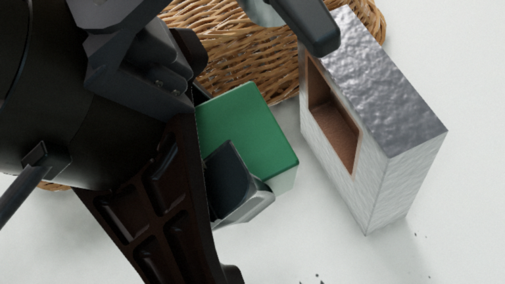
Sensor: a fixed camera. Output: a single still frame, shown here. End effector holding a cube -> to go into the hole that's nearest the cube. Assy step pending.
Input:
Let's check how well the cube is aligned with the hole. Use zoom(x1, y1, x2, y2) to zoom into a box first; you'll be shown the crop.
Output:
zoom(180, 0, 410, 230)
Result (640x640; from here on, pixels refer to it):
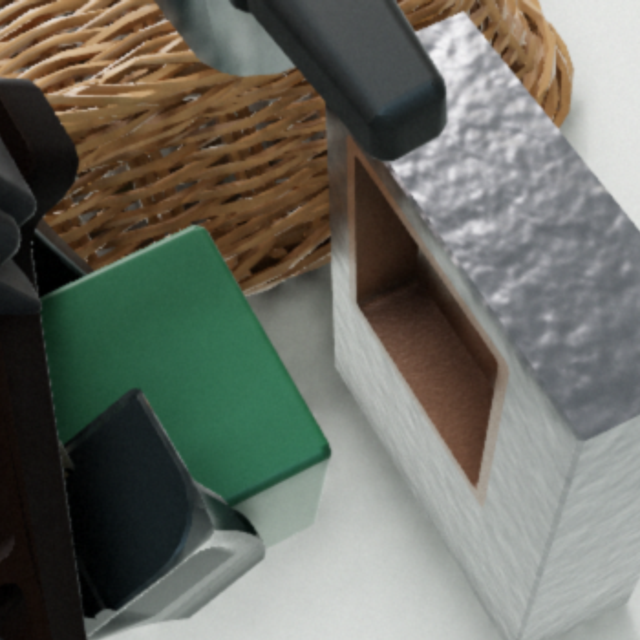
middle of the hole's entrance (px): [417, 329]
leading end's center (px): [264, 380]
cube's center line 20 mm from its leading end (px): [170, 426]
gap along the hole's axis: 33 mm
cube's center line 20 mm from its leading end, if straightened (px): [169, 424]
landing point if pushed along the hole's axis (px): [415, 310]
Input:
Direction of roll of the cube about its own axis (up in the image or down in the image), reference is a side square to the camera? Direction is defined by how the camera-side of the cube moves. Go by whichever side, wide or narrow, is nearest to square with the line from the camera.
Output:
up
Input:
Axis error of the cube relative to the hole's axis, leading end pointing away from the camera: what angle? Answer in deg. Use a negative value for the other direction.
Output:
0.7
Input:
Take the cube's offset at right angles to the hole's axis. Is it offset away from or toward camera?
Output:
Toward
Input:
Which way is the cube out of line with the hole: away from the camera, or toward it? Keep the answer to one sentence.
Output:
It is out of line toward the camera.
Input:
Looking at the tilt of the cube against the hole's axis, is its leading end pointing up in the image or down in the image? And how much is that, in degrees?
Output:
up, 1.5°
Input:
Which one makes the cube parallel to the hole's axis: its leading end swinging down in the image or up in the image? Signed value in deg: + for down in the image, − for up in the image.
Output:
1.5
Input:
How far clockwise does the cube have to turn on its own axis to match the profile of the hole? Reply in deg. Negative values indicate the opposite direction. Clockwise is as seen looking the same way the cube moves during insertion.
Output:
-10.5
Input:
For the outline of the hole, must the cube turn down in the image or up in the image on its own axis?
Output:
up
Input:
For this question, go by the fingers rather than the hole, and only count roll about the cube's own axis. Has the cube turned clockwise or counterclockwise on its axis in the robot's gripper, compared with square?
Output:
clockwise
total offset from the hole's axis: 5 mm
